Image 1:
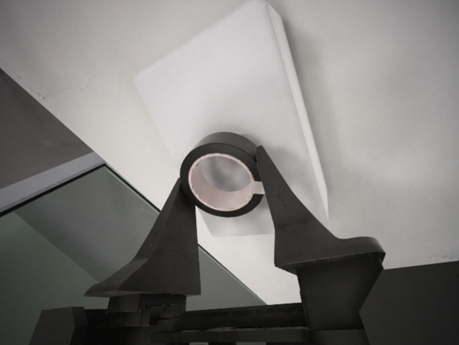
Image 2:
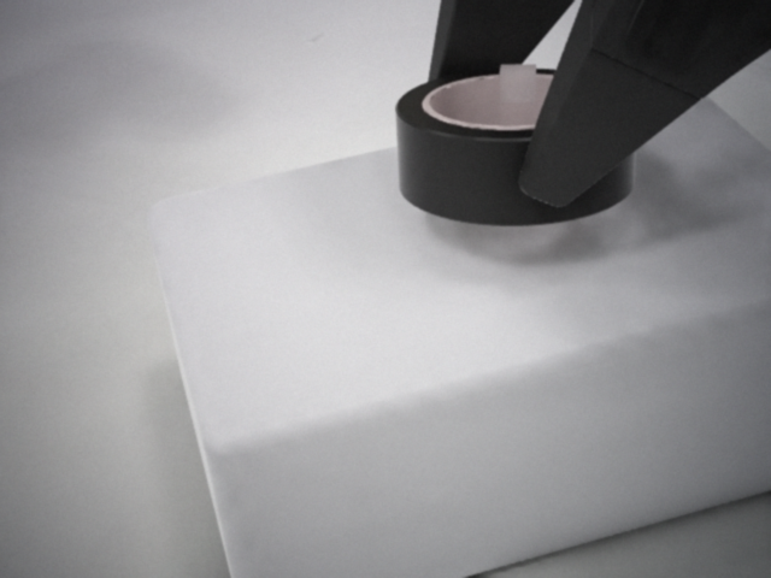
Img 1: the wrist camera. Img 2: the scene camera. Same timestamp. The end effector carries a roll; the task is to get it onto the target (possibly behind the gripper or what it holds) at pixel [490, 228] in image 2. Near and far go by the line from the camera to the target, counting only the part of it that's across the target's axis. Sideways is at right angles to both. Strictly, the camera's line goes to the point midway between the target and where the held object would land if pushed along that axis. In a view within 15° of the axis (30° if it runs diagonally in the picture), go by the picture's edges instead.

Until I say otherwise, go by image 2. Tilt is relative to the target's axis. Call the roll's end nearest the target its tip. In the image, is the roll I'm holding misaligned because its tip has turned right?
No

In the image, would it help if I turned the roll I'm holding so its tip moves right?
Yes

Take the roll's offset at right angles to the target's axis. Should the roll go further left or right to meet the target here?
left

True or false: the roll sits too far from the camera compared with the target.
True

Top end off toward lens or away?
away

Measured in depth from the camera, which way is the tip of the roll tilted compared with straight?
Toward the camera

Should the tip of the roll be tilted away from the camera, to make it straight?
Yes
